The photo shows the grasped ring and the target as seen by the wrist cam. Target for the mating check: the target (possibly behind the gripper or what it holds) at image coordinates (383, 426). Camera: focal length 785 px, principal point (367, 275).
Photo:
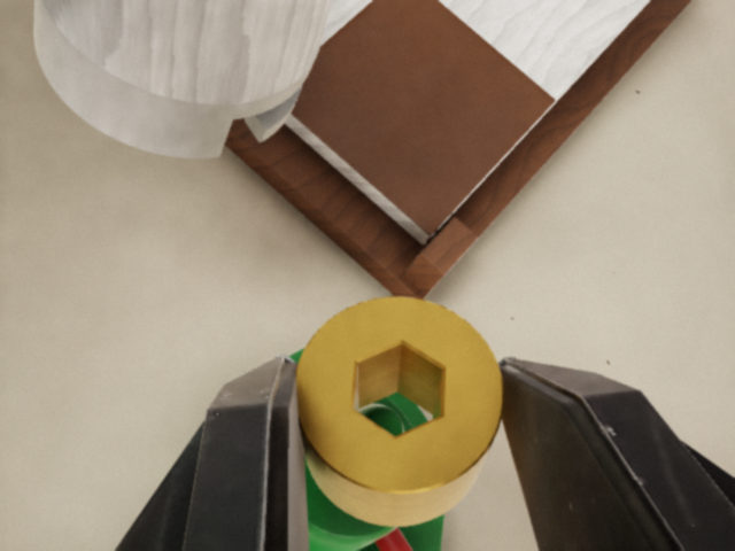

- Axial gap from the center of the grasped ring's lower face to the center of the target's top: 5 mm
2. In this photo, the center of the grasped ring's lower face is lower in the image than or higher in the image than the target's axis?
Lower
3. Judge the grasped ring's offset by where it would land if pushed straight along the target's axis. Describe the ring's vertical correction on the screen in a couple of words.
Move it up
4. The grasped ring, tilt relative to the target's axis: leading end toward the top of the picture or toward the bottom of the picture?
Down
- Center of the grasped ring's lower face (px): (394, 433)
